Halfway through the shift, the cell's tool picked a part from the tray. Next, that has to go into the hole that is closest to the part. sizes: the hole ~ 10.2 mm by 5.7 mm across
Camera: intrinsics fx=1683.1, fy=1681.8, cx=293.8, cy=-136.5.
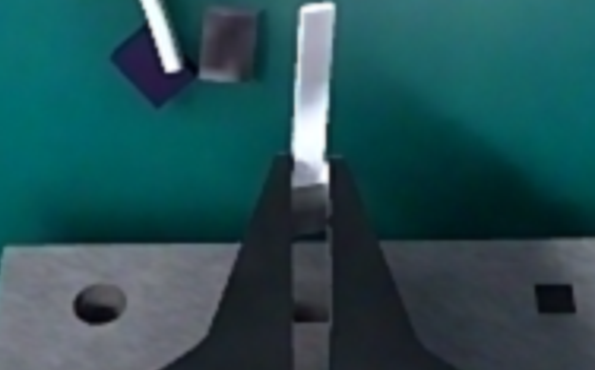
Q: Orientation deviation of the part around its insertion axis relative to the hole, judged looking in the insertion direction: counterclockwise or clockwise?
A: counterclockwise
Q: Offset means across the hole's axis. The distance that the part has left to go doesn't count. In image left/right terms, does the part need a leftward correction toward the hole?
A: No
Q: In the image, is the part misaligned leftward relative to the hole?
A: Yes
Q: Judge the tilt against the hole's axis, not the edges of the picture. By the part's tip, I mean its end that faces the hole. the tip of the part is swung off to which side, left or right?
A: left
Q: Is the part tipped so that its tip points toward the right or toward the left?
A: Its tip points toward the left.
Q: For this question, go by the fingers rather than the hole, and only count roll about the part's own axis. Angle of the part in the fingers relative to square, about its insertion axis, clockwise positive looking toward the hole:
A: -16°
